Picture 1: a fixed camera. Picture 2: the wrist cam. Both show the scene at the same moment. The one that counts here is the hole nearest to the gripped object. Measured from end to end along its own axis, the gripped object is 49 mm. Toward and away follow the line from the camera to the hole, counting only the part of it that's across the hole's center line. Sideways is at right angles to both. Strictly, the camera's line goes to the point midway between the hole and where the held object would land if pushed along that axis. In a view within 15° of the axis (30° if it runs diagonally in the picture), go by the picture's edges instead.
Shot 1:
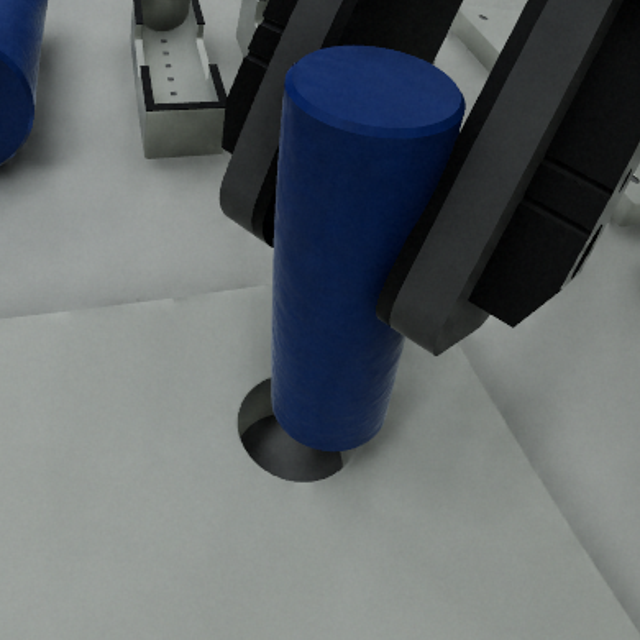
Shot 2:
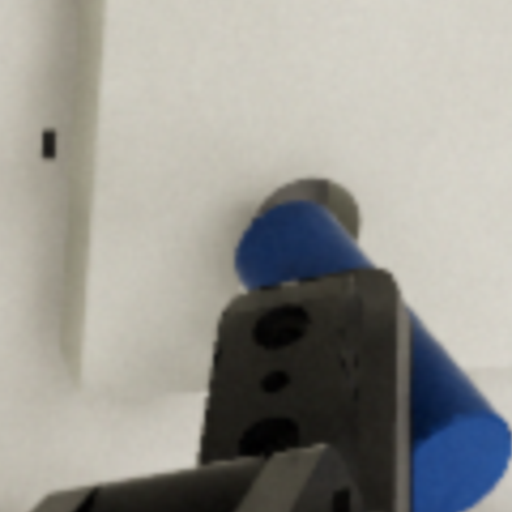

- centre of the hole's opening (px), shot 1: [298, 425]
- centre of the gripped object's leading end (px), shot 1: [329, 403]
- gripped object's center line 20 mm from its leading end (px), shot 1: [341, 307]
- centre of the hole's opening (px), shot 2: [305, 233]
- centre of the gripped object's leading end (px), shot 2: [286, 248]
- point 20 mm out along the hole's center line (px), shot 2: [359, 298]
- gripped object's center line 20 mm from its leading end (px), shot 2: [347, 329]
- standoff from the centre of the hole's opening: 3.8 mm
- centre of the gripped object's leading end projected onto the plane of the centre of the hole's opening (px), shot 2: [277, 237]
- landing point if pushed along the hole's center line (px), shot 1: [325, 416]

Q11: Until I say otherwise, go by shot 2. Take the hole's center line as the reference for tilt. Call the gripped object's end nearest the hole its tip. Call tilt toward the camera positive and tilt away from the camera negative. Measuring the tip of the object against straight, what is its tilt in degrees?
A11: +7°

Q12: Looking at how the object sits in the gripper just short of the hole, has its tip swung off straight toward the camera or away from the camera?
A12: Its tip has swung 7° toward the camera.

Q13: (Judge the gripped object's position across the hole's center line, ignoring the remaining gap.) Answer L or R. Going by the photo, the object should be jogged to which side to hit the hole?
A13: R

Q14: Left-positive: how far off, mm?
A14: 3.4 mm

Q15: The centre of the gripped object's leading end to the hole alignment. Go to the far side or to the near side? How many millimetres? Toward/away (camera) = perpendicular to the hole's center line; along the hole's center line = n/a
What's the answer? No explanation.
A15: 2.5 mm to the far side

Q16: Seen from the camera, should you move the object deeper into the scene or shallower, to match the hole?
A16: Deeper
